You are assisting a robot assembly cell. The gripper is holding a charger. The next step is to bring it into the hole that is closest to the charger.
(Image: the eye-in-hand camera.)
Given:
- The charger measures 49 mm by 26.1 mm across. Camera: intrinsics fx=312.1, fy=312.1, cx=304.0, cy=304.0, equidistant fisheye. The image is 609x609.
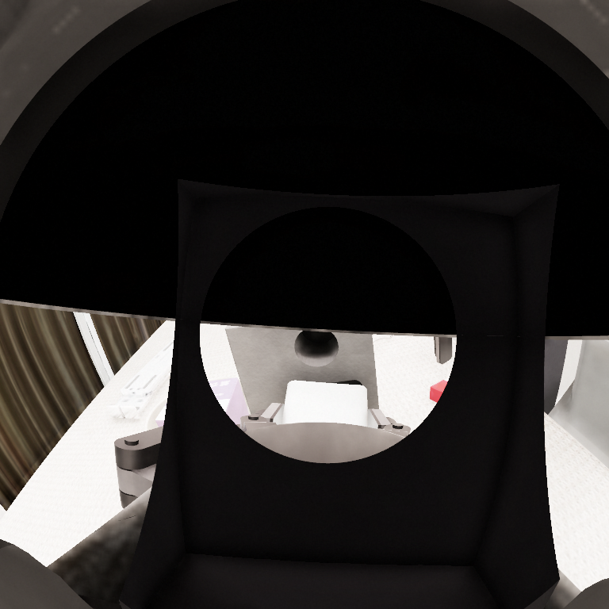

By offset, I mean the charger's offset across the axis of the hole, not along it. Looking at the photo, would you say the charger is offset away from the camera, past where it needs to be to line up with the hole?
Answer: No

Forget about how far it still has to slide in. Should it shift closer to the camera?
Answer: No

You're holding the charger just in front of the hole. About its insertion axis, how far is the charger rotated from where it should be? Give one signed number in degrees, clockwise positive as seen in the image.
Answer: +13°

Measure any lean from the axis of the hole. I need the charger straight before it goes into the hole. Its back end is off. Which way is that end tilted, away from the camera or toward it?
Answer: Away from the camera.
